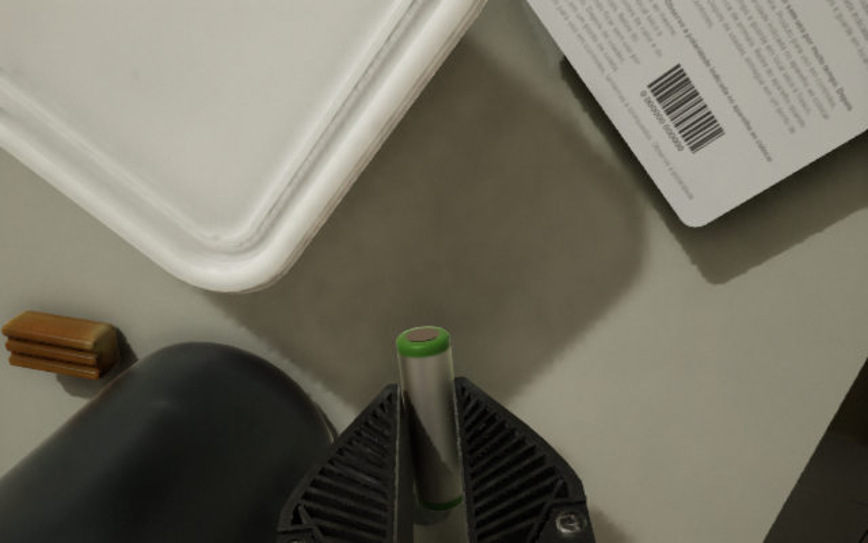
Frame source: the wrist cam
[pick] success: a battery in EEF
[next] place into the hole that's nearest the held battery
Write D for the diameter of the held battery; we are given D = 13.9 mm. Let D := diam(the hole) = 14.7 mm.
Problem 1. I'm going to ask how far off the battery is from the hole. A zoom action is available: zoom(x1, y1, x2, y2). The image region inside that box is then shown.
zoom(320, 293, 570, 543)
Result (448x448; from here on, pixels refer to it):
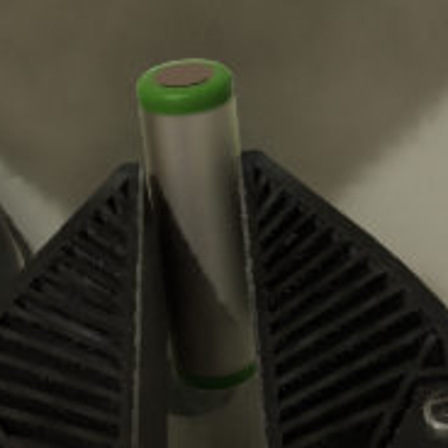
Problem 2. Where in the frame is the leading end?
(218, 372)
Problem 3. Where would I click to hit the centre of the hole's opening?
(192, 383)
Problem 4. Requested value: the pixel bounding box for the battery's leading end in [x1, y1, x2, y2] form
[175, 347, 260, 399]
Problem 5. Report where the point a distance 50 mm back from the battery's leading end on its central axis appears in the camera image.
(183, 75)
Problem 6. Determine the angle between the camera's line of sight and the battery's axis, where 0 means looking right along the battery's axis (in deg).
55°
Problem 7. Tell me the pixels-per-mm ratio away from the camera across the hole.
4.4
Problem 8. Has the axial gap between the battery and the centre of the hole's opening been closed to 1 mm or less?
No
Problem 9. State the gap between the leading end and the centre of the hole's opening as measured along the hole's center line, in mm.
7.5 mm
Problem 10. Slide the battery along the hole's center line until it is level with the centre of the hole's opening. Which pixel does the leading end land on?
(221, 409)
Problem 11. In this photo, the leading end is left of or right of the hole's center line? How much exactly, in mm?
Right, 4.2 mm
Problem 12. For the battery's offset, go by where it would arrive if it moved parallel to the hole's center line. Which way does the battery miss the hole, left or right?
right
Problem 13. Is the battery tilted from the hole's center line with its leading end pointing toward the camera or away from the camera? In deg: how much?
Toward, 7°
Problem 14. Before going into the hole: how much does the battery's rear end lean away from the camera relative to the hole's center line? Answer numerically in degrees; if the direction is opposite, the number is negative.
7
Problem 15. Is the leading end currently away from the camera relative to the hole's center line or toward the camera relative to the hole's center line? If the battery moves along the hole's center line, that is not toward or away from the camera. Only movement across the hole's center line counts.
Toward
